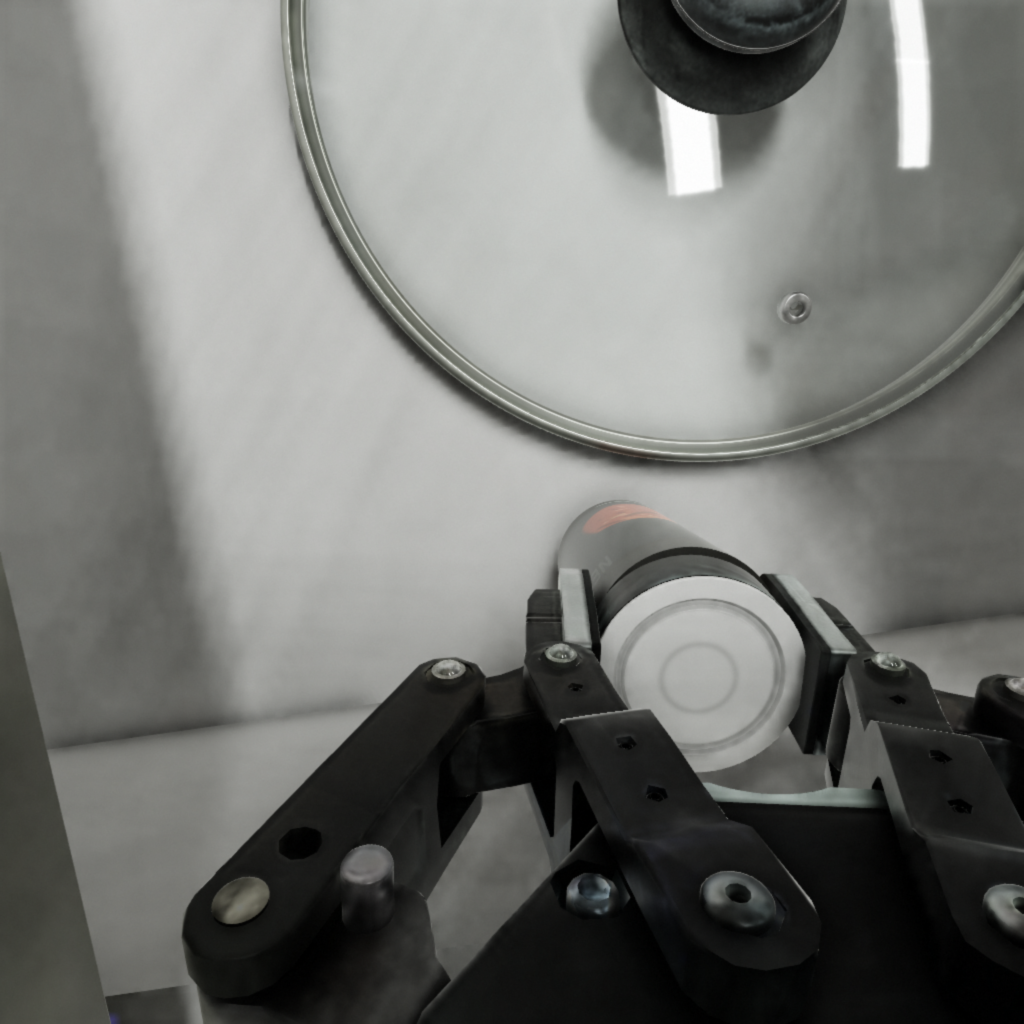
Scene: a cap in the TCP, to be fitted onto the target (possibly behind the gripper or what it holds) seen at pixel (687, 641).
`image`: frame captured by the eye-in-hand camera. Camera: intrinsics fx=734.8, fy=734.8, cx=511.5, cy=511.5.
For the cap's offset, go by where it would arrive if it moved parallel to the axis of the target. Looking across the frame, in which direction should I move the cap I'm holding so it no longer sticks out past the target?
To the right.

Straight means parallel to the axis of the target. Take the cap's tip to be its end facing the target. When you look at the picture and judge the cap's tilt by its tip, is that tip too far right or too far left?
The tip is too far right.

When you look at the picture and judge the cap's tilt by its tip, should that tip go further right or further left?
The tip should go further left.

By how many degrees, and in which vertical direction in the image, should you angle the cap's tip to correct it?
7.3° down

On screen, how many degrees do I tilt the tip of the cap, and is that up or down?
7.3°, down
